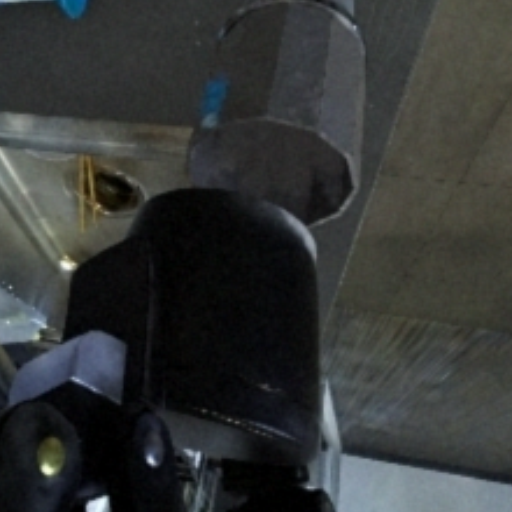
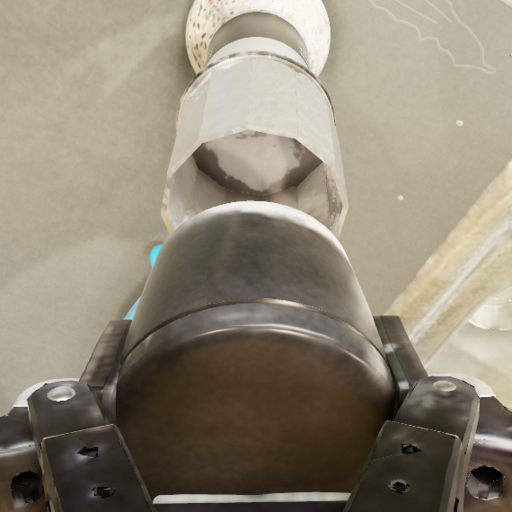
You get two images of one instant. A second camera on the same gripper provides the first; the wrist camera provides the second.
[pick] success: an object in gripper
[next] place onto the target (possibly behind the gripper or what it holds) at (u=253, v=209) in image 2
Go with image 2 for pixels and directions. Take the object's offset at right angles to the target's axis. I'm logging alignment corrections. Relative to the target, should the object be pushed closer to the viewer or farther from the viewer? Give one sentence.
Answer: It should be pushed closer to the viewer.
